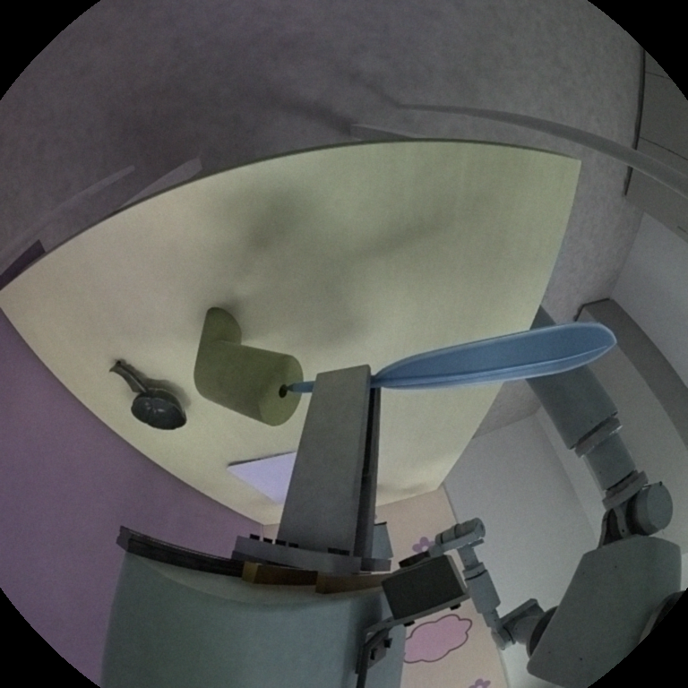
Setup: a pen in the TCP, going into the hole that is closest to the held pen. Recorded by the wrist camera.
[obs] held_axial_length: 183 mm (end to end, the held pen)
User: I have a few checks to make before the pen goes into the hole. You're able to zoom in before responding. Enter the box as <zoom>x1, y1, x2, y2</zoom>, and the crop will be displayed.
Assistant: <zoom>230, 330, 330, 430</zoom>
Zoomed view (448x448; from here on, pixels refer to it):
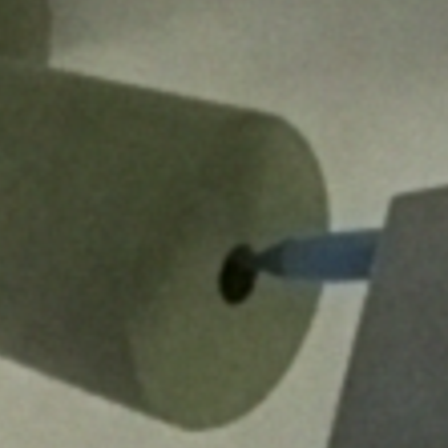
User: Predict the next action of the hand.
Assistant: Tilt the pen's tail end 15.7° down in the image and 6.4° away from the camera, pivoting on its leading end. Shift the pen 1.5 mm down in the image and 2.1 mm away from the camera. Then push it straight in.
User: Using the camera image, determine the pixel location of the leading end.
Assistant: (241, 264)
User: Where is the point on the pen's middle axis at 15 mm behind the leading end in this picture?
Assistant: (330, 256)
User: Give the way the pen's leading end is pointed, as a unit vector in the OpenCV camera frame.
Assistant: [-0.88, 0.15, 0.45]
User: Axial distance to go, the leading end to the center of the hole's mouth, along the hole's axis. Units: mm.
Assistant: 1.4 mm
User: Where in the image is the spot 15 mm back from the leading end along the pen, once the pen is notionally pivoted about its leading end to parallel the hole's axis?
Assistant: (332, 289)
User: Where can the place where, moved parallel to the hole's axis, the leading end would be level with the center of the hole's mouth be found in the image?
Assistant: (233, 262)
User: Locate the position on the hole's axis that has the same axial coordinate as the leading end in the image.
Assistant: (246, 277)
